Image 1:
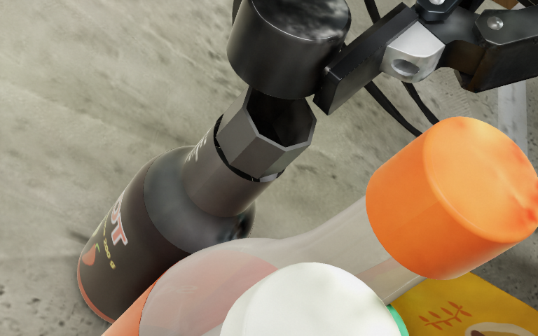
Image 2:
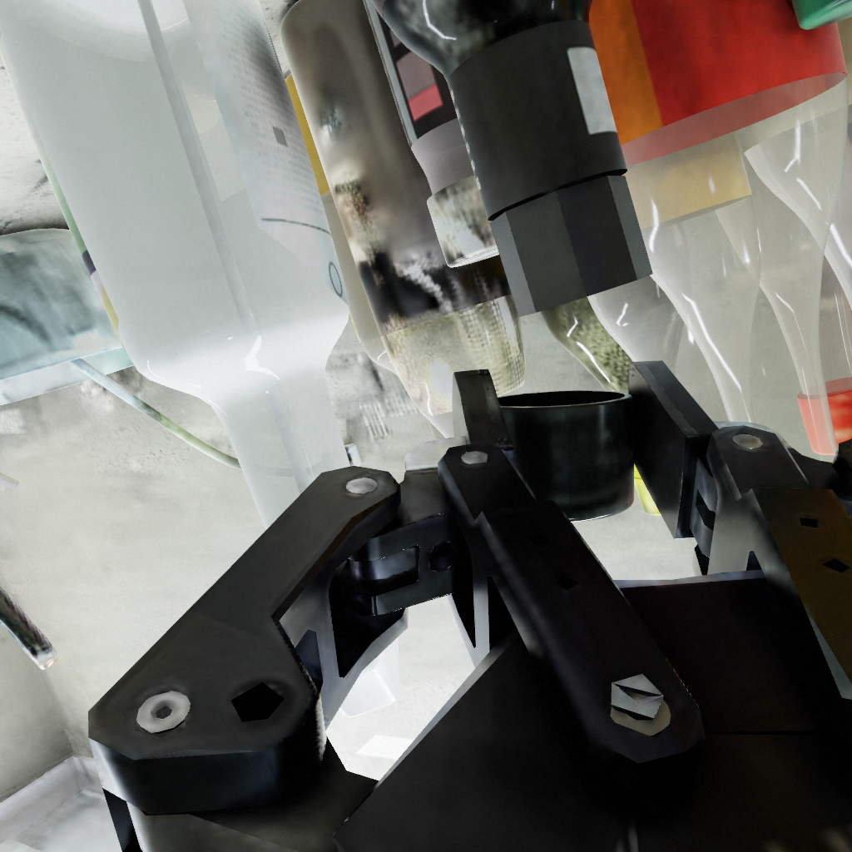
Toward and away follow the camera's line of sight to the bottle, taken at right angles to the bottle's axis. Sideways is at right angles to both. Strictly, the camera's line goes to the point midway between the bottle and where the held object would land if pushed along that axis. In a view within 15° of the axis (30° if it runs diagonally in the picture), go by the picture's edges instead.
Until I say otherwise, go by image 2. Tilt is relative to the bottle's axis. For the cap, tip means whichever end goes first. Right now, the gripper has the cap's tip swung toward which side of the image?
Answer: Right
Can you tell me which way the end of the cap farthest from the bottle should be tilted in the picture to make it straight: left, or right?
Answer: Right
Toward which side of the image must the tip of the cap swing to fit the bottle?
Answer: Left
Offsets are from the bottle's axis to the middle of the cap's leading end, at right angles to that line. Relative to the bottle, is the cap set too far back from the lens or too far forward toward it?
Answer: Too far back from the lens, 3 mm.
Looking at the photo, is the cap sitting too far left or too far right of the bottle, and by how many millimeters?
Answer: Too far left, 12 mm
